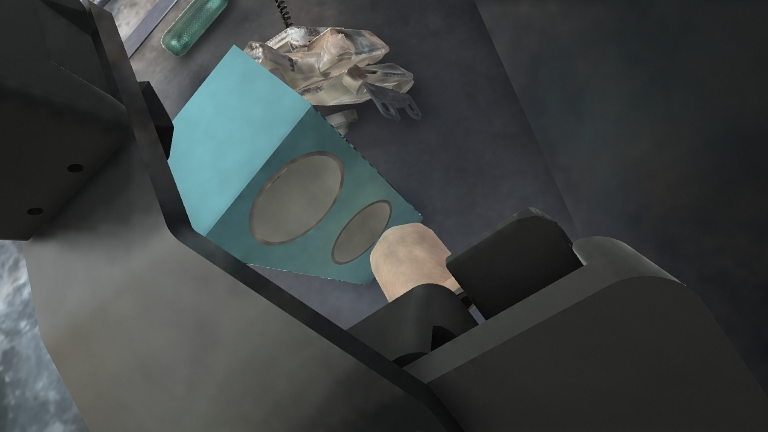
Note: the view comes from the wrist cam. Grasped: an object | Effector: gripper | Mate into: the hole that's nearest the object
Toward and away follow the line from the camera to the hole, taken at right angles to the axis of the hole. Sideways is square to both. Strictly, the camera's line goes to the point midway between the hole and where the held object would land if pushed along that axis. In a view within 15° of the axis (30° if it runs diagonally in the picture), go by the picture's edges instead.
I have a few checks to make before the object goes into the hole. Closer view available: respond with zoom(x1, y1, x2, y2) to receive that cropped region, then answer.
zoom(290, 110, 450, 270)
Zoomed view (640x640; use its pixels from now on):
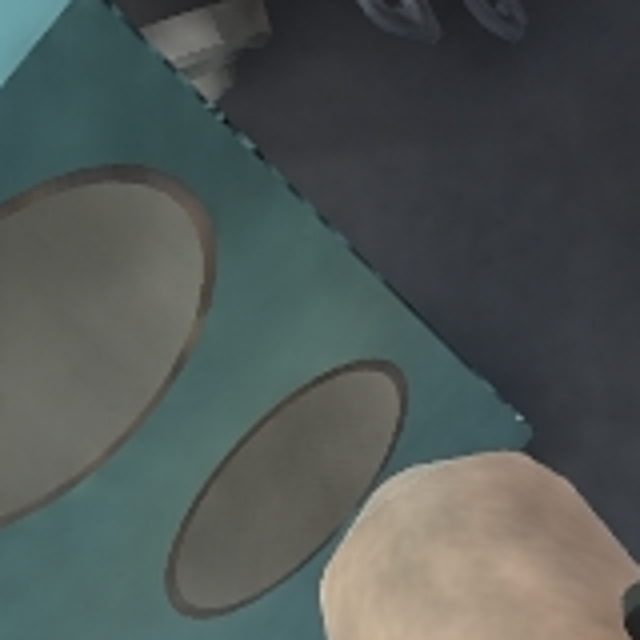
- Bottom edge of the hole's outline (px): (192, 605)
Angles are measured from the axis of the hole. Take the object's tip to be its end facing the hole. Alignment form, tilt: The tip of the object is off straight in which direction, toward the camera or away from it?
The tip is off straight by 6° away from the camera.
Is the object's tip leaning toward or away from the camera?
It's leaning away from the camera.
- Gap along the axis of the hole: 9.6 mm
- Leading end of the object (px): (402, 493)
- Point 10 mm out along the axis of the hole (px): (355, 549)
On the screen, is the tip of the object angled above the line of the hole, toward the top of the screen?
Yes
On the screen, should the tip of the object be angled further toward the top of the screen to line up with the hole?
No
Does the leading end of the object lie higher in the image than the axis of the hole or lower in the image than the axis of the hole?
Higher
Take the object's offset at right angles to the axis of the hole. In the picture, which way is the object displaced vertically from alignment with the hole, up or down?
Up
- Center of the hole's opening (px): (292, 492)
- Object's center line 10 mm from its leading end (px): (449, 564)
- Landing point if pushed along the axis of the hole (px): (341, 440)
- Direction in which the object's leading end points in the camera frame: [-0.49, -0.72, 0.49]
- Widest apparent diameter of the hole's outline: 300 px
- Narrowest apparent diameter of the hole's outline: 124 px
